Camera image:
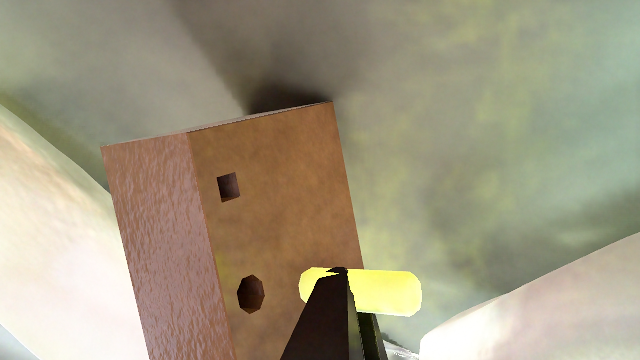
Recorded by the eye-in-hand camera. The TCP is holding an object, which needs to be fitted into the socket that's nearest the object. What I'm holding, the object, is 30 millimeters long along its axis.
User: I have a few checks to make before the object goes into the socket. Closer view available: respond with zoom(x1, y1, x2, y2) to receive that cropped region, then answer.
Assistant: zoom(220, 120, 460, 360)
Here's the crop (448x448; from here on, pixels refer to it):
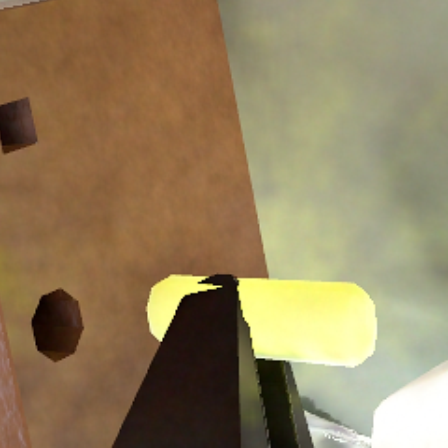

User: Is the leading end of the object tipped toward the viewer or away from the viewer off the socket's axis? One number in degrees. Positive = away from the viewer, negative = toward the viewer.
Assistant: 0.0

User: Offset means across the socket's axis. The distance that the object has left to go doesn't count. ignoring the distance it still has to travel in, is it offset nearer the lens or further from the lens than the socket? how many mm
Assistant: further from the lens, 0.6 mm

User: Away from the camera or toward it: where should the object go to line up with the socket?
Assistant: Toward it

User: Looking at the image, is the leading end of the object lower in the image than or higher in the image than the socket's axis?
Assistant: Higher

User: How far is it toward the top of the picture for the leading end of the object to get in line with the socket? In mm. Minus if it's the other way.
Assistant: -2.5
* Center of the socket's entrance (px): [57, 325]
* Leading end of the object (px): [161, 311]
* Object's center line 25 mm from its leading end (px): [331, 322]
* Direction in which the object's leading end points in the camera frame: [-0.76, 0.05, 0.65]

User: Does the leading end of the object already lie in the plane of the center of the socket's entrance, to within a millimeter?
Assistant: No
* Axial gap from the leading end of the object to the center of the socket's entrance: 17.2 mm
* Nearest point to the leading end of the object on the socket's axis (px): [156, 332]
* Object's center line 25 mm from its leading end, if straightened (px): [331, 320]
